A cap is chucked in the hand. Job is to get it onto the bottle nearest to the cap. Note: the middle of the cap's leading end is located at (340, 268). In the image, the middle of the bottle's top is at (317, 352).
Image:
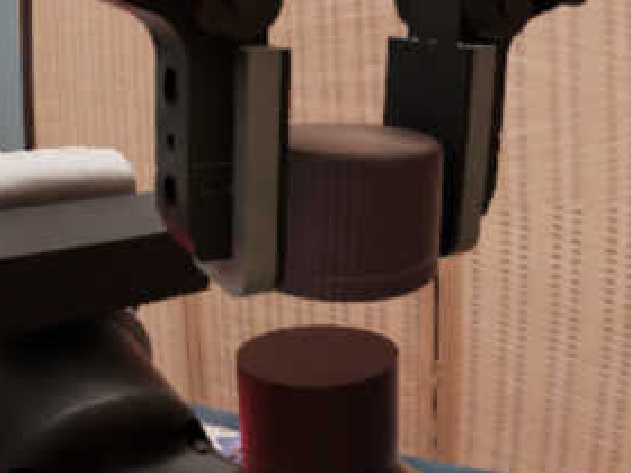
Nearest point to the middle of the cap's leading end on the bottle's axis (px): (315, 274)
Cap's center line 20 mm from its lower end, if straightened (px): (338, 152)
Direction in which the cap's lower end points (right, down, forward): [-0.02, 0.99, 0.10]
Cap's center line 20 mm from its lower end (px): (345, 153)
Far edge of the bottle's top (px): (317, 323)
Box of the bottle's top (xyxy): [235, 323, 399, 387]
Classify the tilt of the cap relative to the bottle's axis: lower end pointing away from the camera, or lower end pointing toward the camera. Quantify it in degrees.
Away, 4 degrees
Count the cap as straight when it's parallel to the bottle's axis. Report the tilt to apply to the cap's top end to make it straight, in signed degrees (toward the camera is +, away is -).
-4°
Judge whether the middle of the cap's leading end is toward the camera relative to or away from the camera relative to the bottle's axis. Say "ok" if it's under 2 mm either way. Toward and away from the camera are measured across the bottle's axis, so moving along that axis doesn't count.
Away
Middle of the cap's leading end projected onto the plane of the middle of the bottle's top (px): (341, 345)
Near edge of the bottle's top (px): (316, 387)
